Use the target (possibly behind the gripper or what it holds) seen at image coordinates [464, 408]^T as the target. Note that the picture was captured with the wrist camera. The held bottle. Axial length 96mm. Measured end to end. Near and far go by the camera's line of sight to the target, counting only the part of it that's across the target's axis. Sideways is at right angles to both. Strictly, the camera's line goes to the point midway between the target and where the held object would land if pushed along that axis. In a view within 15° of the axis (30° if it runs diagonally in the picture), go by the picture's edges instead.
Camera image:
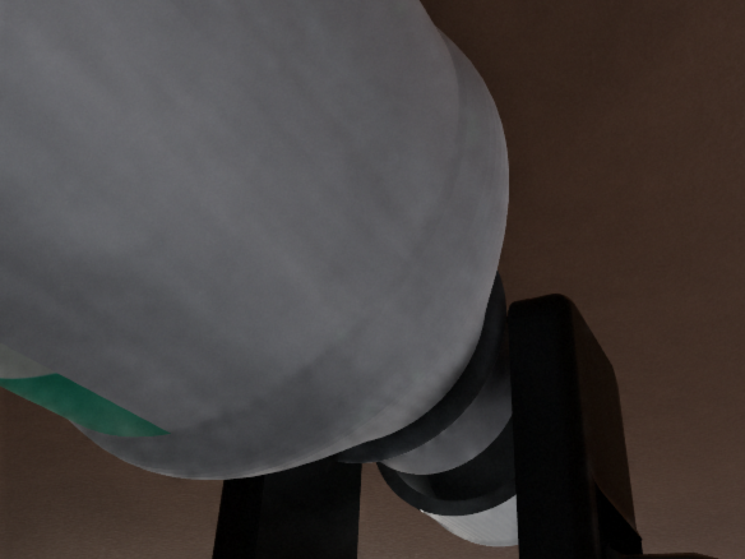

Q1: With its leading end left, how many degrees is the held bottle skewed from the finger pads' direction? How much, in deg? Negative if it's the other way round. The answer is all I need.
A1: -3
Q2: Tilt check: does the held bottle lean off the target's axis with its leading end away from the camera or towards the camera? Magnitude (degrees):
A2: 0 deg
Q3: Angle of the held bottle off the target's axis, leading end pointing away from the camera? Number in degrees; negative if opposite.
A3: 0
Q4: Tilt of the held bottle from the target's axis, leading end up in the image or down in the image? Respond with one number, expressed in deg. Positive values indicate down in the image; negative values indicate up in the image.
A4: 0
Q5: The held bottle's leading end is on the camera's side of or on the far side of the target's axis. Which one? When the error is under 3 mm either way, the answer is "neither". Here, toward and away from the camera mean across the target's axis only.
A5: neither
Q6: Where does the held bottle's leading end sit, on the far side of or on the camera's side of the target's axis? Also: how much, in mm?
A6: 2.0 mm to the camera's side
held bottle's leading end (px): (436, 385)
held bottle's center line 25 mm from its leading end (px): (333, 289)
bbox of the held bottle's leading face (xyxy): [356, 303, 525, 476]
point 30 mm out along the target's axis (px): (353, 307)
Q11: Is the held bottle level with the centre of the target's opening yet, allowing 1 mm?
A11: no
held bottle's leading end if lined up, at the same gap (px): (428, 375)
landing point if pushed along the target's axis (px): (472, 417)
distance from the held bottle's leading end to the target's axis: 2.0 mm
